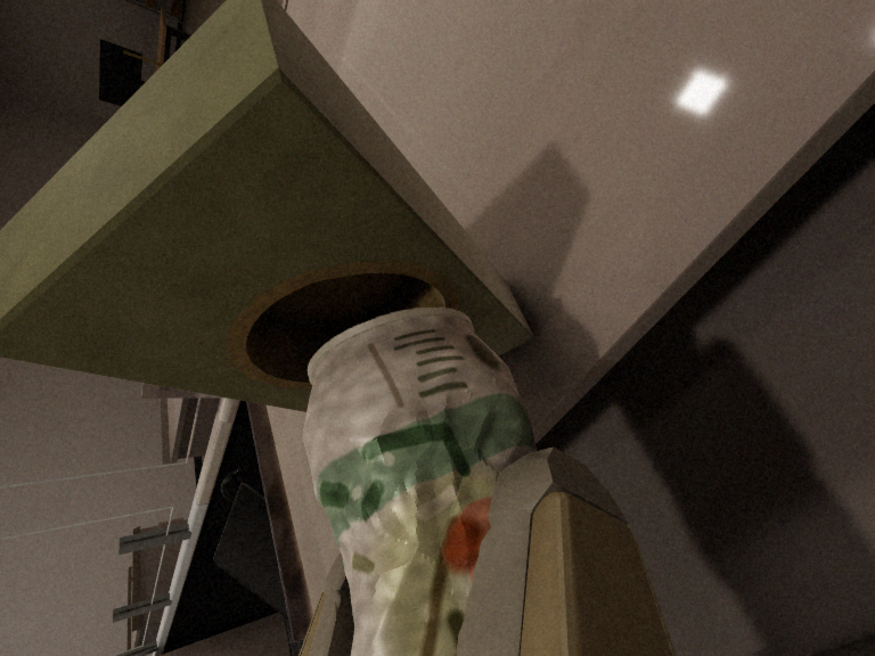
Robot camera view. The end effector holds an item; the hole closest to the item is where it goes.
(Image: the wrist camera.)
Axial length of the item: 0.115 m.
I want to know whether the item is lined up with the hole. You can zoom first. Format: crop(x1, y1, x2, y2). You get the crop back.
crop(60, 176, 540, 656)
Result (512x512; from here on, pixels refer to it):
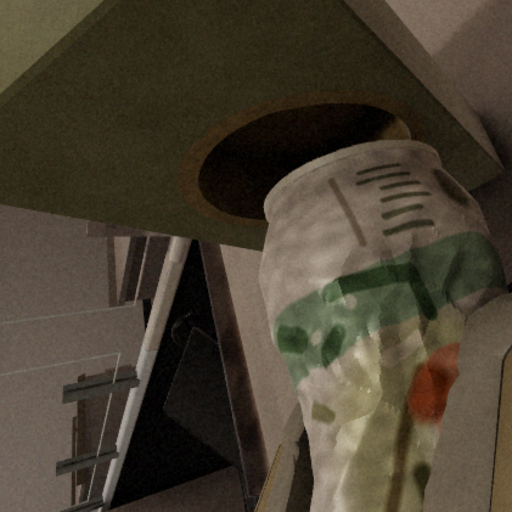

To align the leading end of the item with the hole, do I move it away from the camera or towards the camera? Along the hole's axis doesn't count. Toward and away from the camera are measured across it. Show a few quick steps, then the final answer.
Leading end at (354, 186), hole at (312, 169)
Gap along the axis ≈ 10.5 mm
Pushed straight in, it lands at (346, 158)
Its miss has a component of 1.9 px towards the camera
Scale that way ≈ 1.6 px/mm
Offset = 1.9 / 1.6 = 1.2 mm
Final answer: away

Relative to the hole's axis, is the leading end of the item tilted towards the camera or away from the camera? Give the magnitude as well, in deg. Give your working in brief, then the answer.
If it were straight, the item would be seen about 63° from end-on
It's seen about 68° from end-on
Its back end leans 68 - 63 = 5° away from the camera, so its leading end points towards the camera
Final answer: 5° towards

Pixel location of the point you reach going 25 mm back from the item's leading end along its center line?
(379, 264)

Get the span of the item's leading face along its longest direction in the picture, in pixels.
182

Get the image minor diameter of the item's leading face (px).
70

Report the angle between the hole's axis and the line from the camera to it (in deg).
60

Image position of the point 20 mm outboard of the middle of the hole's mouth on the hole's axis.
(327, 226)

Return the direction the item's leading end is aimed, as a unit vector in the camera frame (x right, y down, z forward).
[-0.32, -0.86, 0.40]

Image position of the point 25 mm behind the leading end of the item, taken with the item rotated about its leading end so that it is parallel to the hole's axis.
(378, 262)
